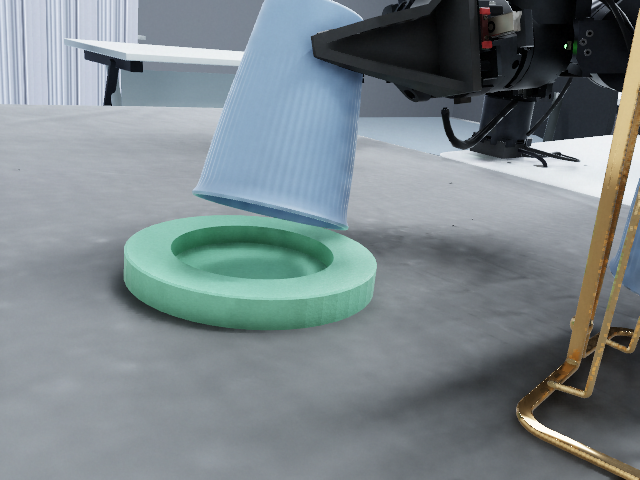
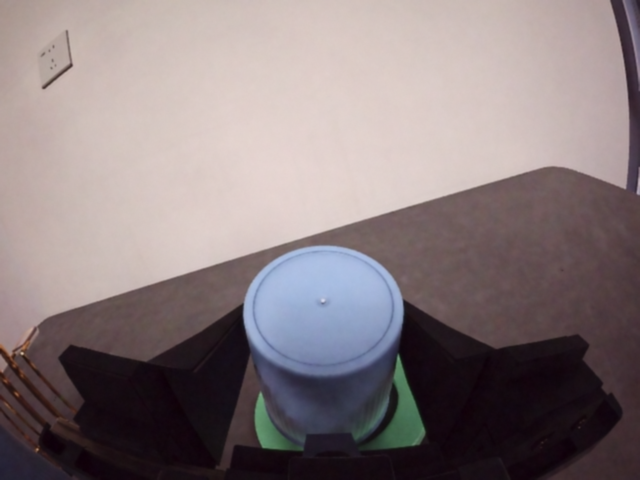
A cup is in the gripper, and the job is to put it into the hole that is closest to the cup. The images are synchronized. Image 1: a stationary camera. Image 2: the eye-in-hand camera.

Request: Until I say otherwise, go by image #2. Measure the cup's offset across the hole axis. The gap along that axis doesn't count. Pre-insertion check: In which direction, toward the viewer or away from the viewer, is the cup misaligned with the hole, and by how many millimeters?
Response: Toward the viewer, 5 mm

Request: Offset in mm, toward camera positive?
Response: 5 mm

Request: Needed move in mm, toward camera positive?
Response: -5 mm

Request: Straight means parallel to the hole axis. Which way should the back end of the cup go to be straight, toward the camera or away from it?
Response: Away from the camera, by 19°.

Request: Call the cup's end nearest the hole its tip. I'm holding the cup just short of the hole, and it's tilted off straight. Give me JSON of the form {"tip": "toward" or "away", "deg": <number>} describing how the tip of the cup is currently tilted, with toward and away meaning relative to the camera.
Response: {"tip": "away", "deg": 19}

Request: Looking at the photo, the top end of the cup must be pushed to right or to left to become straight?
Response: left

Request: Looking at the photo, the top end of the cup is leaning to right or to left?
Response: right

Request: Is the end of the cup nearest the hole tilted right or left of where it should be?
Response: left

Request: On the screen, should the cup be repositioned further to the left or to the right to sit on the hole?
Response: It should be repositioned further to the right.

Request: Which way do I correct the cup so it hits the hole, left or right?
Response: right
